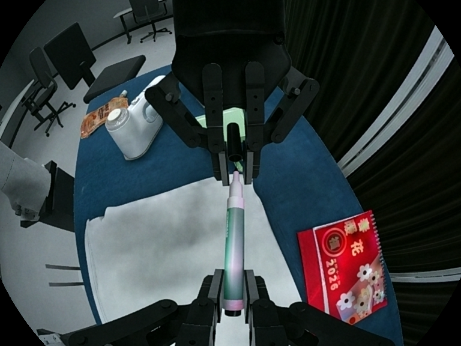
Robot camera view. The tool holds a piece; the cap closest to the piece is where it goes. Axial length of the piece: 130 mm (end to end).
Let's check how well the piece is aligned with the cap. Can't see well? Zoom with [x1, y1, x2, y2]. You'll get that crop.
[180, 120, 280, 220]
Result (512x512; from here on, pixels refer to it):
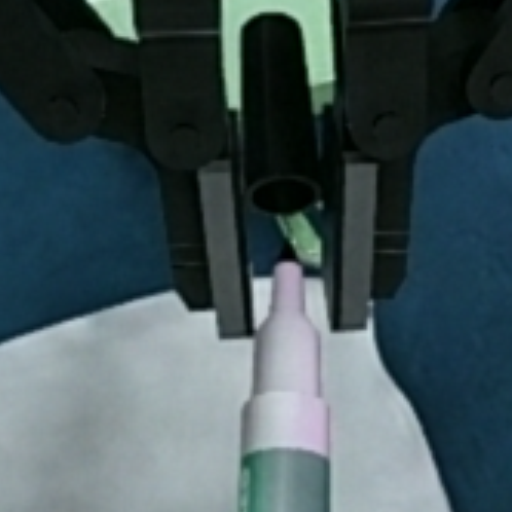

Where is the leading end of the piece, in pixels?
[288, 243]

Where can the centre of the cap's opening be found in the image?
[283, 196]

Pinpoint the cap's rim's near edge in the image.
[281, 179]

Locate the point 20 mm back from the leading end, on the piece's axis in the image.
[287, 336]

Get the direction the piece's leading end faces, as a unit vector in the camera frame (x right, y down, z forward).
[0.03, -0.84, 0.55]

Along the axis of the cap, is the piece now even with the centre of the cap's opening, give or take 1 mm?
no

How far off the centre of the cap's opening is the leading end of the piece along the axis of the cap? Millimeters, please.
11 mm

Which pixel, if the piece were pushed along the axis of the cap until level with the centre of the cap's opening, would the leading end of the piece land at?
[284, 195]

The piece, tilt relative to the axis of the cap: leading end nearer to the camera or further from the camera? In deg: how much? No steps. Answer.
7° further

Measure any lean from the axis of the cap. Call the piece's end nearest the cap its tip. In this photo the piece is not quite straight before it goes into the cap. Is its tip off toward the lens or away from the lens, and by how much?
Away from the lens, 7°

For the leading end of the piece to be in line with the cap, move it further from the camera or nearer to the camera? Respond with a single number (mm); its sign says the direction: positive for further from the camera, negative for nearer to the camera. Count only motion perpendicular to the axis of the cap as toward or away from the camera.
0

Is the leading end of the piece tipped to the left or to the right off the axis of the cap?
right

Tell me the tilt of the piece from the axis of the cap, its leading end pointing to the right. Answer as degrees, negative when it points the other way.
4
